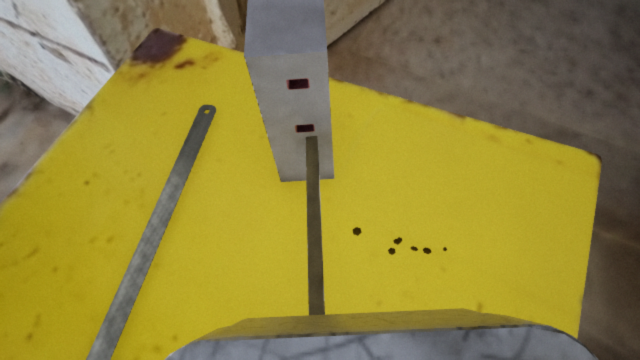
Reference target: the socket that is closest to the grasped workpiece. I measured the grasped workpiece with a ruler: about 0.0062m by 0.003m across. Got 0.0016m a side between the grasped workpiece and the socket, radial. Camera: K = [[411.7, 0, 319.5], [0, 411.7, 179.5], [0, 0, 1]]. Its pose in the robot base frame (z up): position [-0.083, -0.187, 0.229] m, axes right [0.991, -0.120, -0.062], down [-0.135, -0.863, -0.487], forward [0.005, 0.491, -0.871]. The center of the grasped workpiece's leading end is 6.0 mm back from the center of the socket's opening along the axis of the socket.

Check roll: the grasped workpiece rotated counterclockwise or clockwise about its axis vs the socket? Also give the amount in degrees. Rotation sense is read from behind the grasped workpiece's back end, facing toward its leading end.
Unclear from this view: somewhere between 24 degrees clockwise and 9 degrees counterclockwise. A closer look or another angle would help.
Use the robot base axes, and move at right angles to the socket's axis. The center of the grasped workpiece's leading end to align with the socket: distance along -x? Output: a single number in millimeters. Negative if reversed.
3
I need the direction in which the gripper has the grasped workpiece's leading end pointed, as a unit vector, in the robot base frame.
[0.08, 0.99, -0.08]
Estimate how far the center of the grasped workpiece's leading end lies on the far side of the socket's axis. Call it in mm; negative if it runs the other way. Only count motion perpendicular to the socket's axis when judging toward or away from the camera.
0
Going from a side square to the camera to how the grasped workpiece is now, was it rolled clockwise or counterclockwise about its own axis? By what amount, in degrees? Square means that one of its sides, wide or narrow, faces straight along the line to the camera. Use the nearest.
Hard to tell from this view: somewhere between 9 degrees clockwise and 24 degrees counterclockwise. A closer look or another angle would help.
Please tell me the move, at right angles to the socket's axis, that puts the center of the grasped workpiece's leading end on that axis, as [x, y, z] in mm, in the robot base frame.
[-3.4, 0.3, 0.2]
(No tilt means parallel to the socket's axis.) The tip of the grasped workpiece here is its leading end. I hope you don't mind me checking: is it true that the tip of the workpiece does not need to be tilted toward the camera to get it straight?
No
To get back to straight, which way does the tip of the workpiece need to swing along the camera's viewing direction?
Toward the camera
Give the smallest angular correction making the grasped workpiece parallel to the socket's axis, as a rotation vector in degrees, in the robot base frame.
[5, 0, 0]
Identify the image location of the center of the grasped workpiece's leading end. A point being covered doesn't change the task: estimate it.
(311, 137)
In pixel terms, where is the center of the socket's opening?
(304, 128)
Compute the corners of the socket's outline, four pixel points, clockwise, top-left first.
(295, 125), (313, 124), (314, 131), (296, 132)
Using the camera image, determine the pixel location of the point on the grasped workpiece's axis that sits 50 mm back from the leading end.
(314, 223)
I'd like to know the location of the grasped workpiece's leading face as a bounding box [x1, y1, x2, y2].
[305, 135, 318, 140]
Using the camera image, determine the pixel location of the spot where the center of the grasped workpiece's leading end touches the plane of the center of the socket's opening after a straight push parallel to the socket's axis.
(311, 128)
